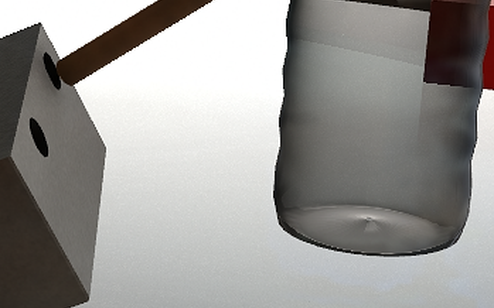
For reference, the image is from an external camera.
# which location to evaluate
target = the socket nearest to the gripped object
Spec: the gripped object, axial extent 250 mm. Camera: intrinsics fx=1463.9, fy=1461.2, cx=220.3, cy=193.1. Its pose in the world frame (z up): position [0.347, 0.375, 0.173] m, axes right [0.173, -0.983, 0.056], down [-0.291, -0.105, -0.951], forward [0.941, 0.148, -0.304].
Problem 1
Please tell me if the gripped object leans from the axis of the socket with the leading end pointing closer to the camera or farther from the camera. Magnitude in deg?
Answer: Farther, 12 degrees
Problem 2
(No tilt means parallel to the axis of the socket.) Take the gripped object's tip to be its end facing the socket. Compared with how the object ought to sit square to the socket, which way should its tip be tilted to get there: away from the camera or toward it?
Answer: Toward it
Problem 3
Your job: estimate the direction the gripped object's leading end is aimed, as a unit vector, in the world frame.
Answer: [0.11, 0.81, -0.58]
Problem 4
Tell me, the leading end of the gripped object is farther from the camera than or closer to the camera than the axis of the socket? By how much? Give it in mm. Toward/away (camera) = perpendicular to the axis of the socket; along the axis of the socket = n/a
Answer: Closer, 0.8 mm
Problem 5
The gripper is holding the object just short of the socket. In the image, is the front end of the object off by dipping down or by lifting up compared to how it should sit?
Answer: down
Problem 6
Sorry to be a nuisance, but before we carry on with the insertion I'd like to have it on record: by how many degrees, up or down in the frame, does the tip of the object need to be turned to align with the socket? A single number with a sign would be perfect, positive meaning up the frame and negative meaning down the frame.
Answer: +9°
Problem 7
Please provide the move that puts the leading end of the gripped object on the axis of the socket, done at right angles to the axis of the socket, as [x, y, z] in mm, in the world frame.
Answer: [1.0, 0.8, 1.4]
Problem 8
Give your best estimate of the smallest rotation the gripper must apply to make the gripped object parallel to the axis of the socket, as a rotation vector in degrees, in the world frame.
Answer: [10, 6, 10]
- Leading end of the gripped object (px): (63, 74)
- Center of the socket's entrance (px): (52, 71)
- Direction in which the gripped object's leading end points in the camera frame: [-0.81, 0.43, 0.40]
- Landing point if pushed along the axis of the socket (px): (54, 78)
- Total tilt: 15 degrees
